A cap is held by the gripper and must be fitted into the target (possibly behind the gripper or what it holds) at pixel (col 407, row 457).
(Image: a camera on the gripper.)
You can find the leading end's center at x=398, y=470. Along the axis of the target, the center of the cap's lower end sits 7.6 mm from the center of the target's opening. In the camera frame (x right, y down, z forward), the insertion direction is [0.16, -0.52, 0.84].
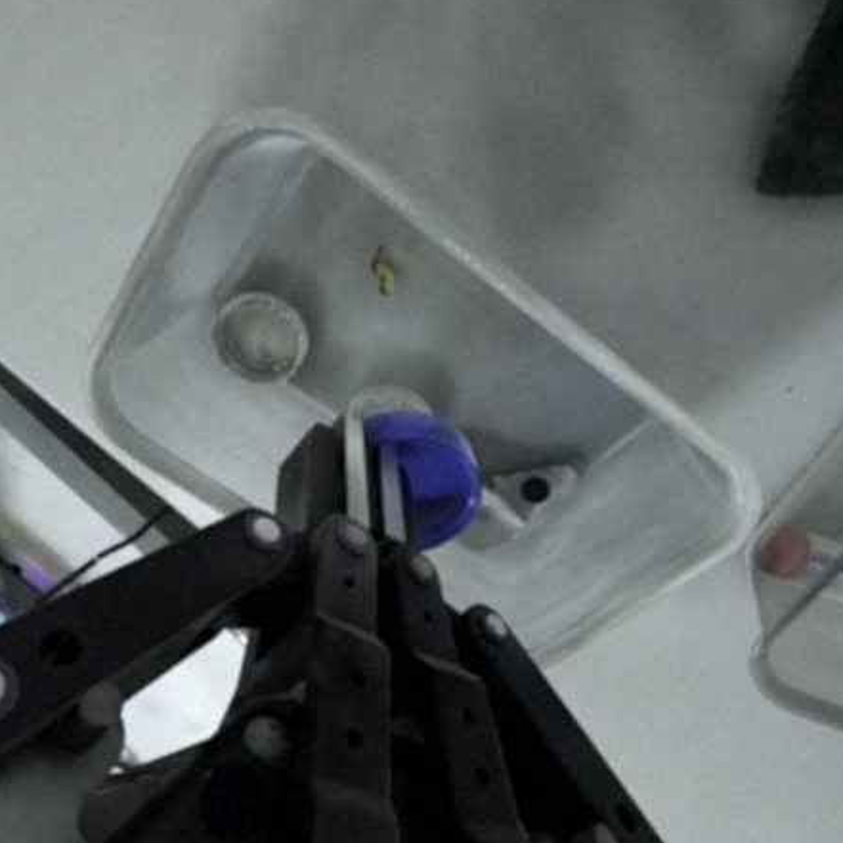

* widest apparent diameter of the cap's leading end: 151 px
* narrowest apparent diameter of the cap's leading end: 113 px
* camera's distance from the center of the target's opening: 18.2 cm
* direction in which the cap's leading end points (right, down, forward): [-0.07, -0.58, 0.81]
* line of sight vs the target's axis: 37°
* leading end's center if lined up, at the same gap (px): x=403, y=474
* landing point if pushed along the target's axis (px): x=402, y=453

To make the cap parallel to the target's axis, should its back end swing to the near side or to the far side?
near side
